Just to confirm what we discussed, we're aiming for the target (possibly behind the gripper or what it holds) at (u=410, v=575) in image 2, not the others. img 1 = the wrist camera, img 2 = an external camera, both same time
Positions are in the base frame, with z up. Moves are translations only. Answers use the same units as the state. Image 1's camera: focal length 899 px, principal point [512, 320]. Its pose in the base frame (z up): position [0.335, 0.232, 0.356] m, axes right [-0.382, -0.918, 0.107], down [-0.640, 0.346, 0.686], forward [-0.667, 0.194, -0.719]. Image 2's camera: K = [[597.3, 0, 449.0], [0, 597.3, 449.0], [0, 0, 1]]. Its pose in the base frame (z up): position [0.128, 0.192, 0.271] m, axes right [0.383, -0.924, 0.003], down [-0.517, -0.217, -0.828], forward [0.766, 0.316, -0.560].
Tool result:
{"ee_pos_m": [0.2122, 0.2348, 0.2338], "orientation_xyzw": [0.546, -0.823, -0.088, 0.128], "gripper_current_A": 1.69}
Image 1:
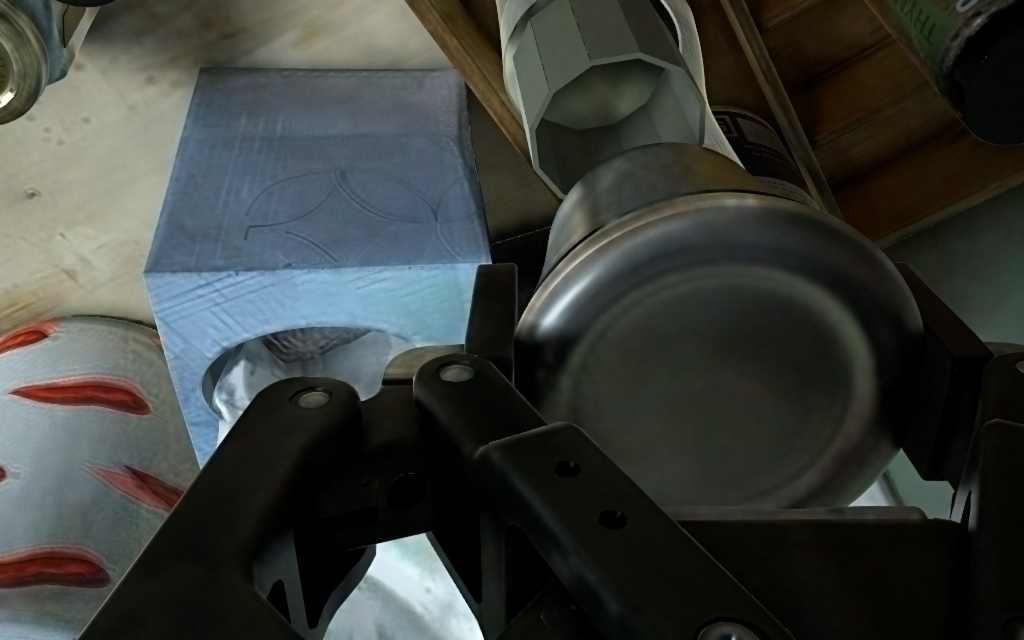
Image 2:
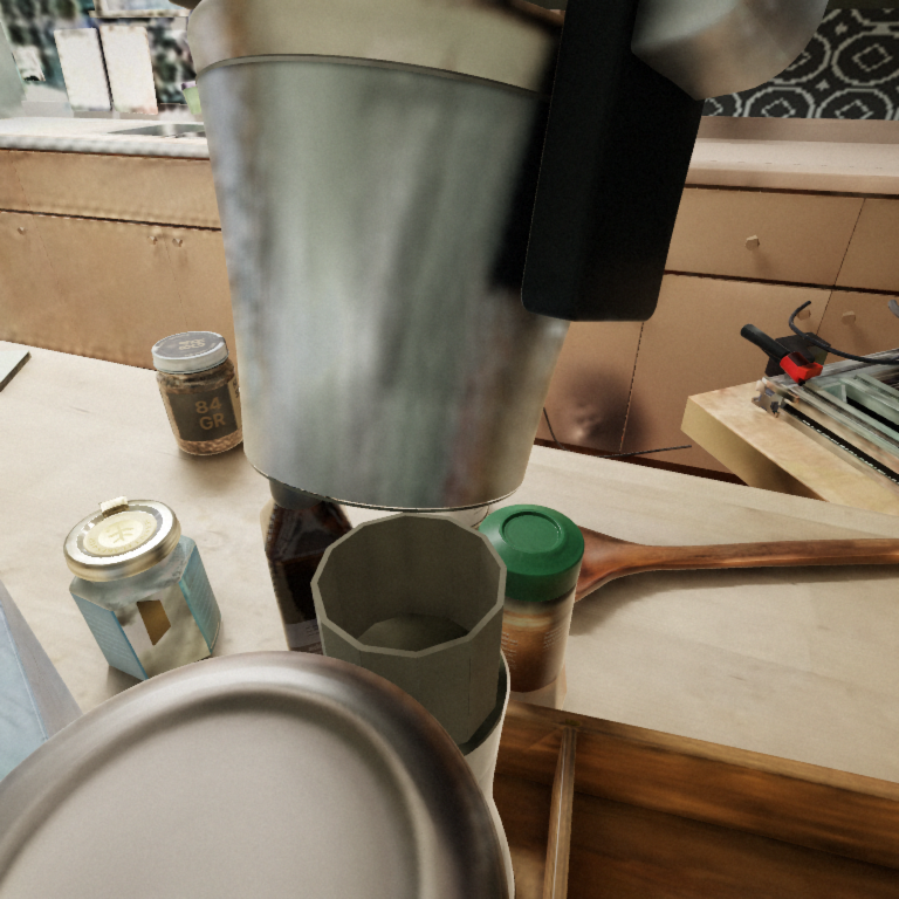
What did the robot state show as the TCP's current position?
[0.2122, 0.2348, 0.2338]
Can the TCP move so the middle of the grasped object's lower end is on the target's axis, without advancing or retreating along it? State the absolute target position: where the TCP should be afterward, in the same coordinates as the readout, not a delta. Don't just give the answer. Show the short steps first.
Now at [0.2122, 0.2348, 0.2338]
Move by [0.0067, 0.0002, 0.0000]
x: 0.2122 + 0.0067 = 0.2189
y: 0.2348 + 0.0002 = 0.2350
z: 0.2338 + 0.0000 = 0.2338
Answer: [0.2189, 0.2350, 0.2338]
